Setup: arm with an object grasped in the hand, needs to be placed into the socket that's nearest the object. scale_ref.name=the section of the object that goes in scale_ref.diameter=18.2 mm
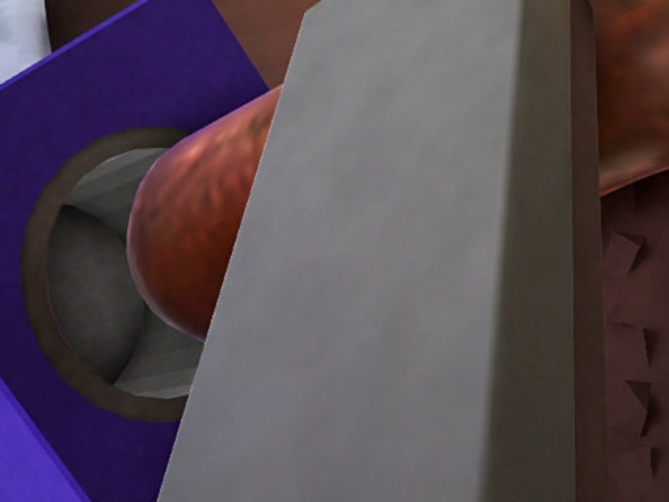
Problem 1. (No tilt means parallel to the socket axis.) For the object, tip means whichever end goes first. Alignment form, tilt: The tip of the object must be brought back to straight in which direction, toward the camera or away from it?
The tip must be brought back 11° away from the camera.
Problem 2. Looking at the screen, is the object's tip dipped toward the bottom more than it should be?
Yes
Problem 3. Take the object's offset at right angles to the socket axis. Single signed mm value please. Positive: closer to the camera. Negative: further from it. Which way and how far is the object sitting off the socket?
-1
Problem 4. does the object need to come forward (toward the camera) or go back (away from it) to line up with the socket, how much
forward, 1 mm
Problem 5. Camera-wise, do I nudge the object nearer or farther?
nearer
